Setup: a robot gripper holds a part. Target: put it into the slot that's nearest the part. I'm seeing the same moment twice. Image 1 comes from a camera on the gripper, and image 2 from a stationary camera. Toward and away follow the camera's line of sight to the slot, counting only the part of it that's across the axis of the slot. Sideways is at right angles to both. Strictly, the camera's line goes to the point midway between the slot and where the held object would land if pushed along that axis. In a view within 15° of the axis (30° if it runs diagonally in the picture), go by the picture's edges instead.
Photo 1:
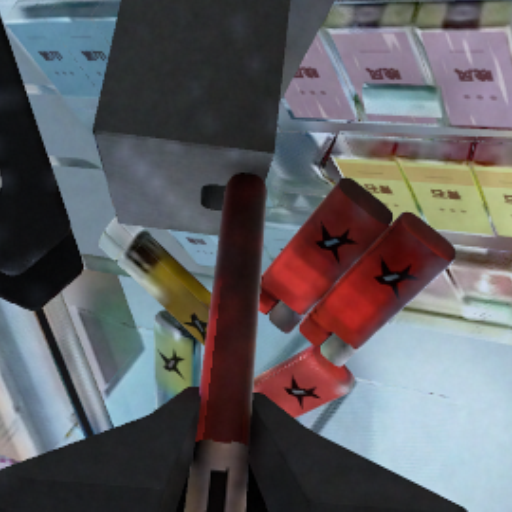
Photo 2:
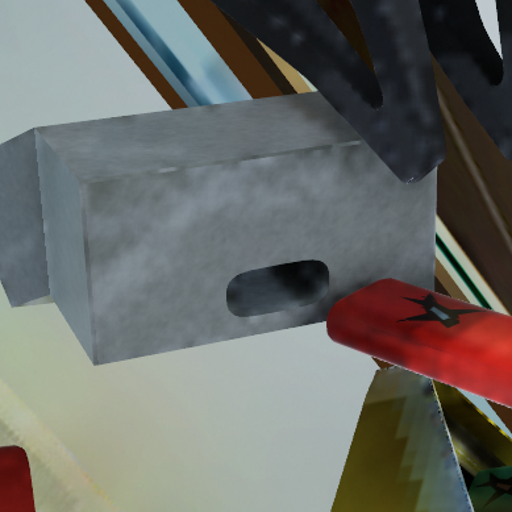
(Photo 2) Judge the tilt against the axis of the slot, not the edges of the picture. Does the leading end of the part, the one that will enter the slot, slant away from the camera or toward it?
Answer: toward

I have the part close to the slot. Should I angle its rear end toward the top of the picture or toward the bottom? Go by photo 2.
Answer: Bottom

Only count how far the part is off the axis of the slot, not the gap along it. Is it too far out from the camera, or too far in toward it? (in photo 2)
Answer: Too far out from the camera, 15.2 mm.

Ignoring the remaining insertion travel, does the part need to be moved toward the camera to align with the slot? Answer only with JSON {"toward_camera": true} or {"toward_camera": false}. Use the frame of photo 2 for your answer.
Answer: {"toward_camera": true}
